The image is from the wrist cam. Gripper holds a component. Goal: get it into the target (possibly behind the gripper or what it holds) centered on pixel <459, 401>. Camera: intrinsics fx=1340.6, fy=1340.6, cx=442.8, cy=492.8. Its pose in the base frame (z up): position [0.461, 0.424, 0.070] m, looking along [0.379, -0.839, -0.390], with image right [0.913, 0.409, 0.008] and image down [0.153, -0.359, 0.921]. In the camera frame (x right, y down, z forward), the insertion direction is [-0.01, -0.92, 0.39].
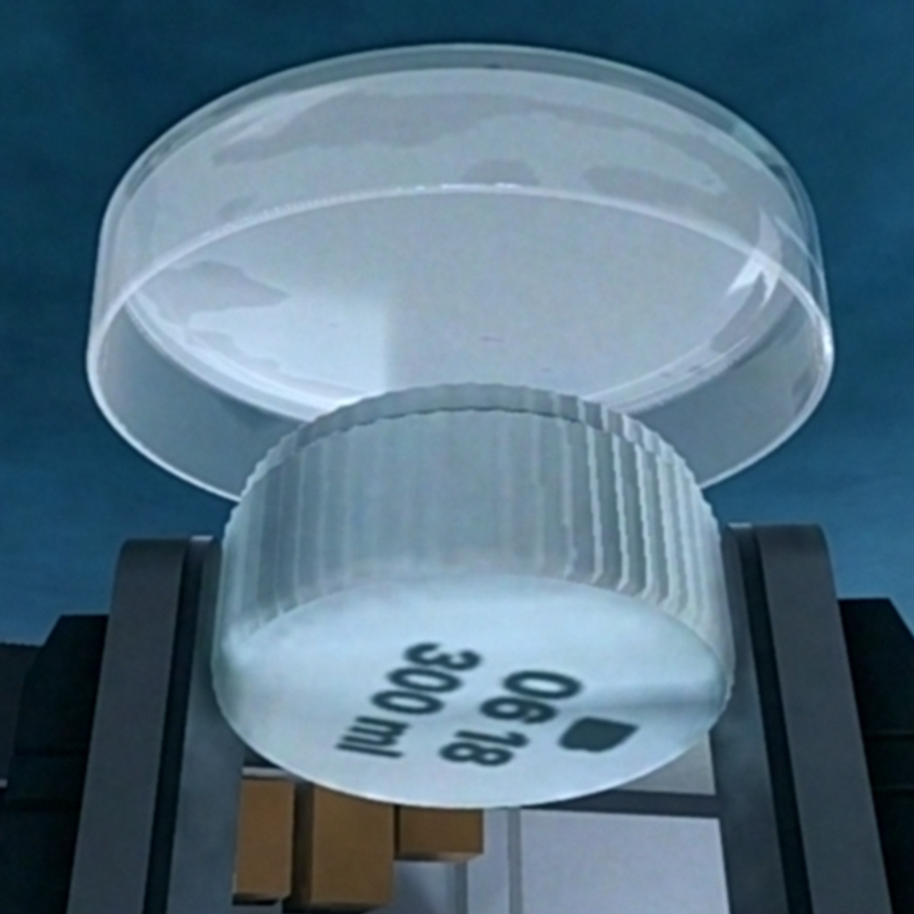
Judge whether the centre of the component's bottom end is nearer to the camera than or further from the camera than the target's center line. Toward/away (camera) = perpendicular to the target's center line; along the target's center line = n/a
further
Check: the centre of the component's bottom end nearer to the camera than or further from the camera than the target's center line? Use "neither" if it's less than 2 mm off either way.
further
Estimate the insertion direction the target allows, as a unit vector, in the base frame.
[0.00, 0.00, -1.00]
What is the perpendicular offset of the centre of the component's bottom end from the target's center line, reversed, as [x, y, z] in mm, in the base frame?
[-3.5, 5.7, 0.0]
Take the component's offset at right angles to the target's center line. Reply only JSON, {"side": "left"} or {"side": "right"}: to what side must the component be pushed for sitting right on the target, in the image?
{"side": "left"}
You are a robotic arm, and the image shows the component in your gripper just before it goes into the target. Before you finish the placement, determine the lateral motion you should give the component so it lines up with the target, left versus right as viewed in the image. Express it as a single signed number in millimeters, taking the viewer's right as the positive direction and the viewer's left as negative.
-0.7 mm
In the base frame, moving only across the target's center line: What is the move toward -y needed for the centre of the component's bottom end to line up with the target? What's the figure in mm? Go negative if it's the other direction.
-5.7
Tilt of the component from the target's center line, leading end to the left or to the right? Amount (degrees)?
0°
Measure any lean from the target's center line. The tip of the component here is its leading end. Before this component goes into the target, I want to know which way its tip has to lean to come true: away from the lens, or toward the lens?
Toward the lens
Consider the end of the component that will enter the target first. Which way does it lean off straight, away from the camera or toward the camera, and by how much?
Away from the camera, 13°
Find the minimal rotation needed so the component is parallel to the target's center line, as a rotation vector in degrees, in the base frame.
[11, 5, 0]
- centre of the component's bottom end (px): (470,527)
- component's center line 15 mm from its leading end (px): (473,686)
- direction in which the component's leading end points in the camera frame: [0.00, -0.81, 0.58]
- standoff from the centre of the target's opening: 8.6 mm
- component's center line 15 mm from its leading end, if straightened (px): (473,701)
